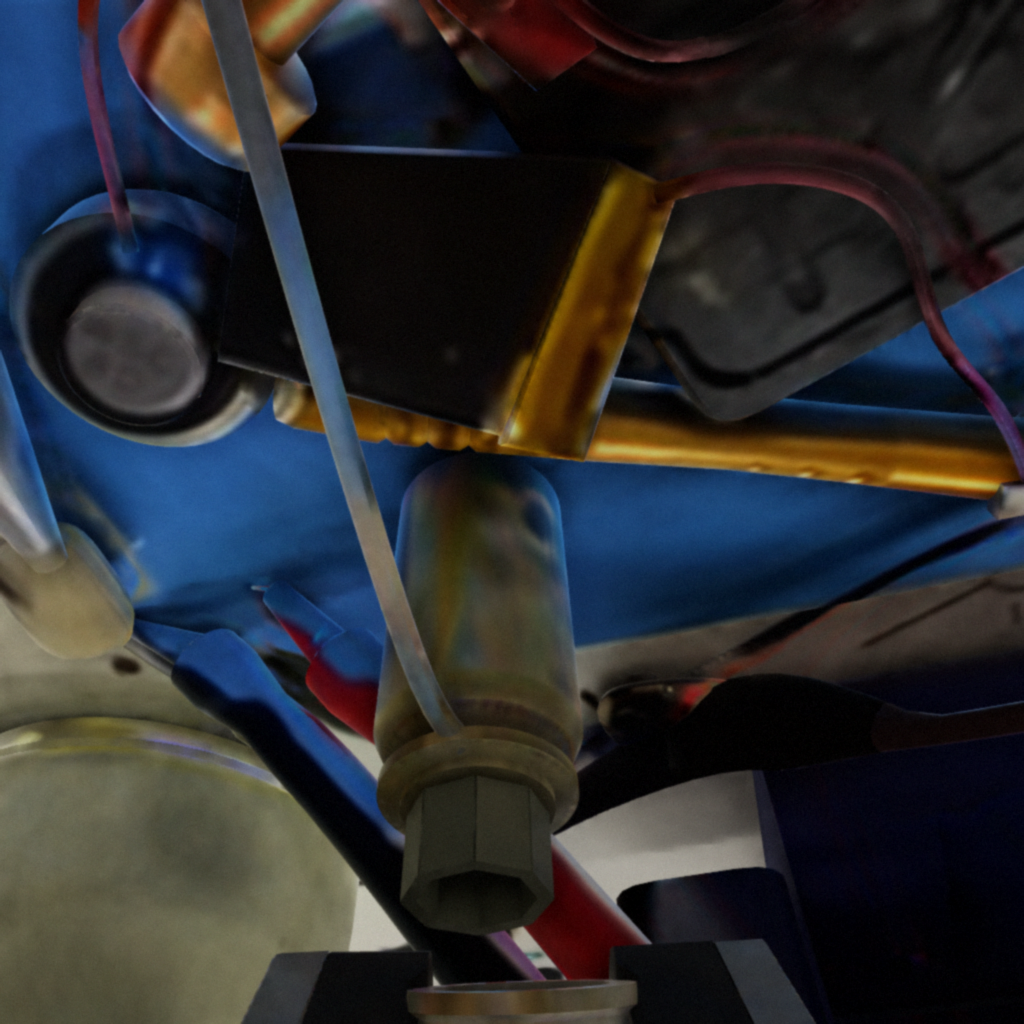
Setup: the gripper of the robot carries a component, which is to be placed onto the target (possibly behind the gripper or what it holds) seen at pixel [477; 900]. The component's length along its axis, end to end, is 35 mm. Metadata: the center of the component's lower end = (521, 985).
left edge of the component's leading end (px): (407, 989)
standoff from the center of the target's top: 6 mm
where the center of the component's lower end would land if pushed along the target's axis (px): (519, 913)
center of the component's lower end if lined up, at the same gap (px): (476, 973)
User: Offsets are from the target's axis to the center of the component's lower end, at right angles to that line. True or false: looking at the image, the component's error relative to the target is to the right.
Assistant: True
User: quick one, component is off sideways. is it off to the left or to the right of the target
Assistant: to the right
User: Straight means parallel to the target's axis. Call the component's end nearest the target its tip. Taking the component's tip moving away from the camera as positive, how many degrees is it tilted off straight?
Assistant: -24°
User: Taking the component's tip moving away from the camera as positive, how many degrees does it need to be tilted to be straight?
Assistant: 24°
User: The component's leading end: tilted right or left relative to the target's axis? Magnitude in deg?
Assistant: left, 1°
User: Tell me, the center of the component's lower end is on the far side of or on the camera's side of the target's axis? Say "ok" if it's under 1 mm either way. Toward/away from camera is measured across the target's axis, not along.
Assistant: far side
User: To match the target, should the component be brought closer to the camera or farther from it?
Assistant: Closer
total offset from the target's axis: 5 mm
